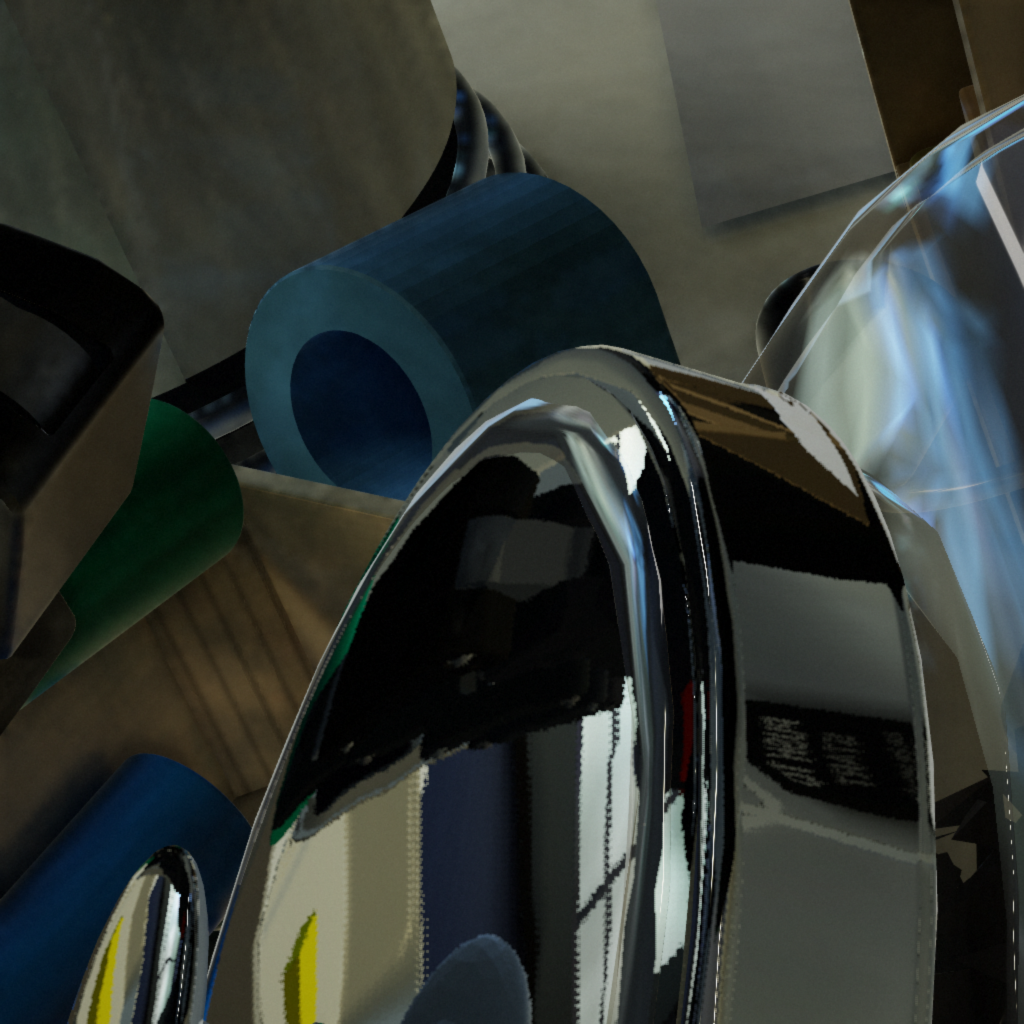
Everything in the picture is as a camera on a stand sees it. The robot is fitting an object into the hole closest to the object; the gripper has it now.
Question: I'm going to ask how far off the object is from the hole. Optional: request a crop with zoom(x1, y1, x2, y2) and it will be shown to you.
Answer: zoom(0, 200, 610, 810)
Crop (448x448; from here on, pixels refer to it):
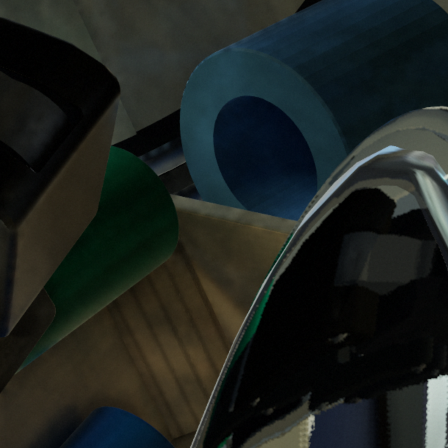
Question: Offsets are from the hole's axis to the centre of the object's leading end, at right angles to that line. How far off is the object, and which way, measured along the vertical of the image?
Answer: 6 mm toward the top
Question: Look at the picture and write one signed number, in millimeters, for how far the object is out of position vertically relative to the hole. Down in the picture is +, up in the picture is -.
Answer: -6 mm
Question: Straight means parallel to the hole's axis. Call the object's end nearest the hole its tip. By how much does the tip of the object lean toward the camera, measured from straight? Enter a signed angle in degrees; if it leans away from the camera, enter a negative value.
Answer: -3°
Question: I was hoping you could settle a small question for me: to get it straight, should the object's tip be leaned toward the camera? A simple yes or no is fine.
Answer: Yes
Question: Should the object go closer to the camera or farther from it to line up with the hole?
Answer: Closer
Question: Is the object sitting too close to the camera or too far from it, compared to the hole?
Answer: Too far
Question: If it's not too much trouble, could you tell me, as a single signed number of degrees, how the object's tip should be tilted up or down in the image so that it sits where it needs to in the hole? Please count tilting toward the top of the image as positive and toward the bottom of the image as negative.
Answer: -6°
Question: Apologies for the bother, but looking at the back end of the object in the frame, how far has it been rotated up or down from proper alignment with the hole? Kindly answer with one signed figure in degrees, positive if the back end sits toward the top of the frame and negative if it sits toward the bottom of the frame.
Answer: -6°
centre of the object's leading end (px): [127, 205]
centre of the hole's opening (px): [264, 161]
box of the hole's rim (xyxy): [213, 95, 317, 225]
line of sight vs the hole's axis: 49°
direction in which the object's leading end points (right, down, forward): [0.56, -0.46, 0.70]
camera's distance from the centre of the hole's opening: 47.3 cm
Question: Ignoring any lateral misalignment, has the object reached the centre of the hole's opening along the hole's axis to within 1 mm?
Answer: no
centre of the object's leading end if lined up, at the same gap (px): [144, 226]
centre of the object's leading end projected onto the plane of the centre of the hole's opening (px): [247, 140]
